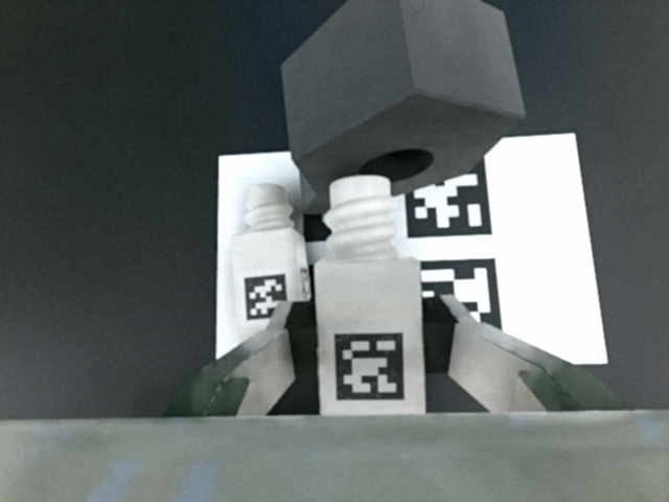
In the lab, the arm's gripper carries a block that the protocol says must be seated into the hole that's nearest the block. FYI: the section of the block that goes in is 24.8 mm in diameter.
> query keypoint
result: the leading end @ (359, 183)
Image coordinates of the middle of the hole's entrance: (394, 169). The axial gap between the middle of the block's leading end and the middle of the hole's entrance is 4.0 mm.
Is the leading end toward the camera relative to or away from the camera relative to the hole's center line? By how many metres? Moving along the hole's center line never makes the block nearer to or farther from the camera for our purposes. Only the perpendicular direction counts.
toward, 0.0037 m
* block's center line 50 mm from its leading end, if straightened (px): (379, 333)
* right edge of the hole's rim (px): (433, 161)
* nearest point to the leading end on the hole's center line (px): (395, 180)
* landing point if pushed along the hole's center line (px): (357, 172)
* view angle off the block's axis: 76°
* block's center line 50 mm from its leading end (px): (365, 328)

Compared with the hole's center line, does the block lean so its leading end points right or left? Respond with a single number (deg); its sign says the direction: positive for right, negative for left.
6

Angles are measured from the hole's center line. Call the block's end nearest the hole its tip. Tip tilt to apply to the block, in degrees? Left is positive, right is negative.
+6°
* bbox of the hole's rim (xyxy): [356, 148, 434, 184]
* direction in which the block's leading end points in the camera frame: [-0.05, -1.00, -0.03]

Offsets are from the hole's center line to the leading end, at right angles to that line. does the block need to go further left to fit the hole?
no

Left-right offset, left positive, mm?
12.2 mm

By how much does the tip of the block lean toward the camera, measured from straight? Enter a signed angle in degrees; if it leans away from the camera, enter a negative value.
7°

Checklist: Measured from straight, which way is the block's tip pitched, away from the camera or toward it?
The tip is pitched 7° toward the camera.
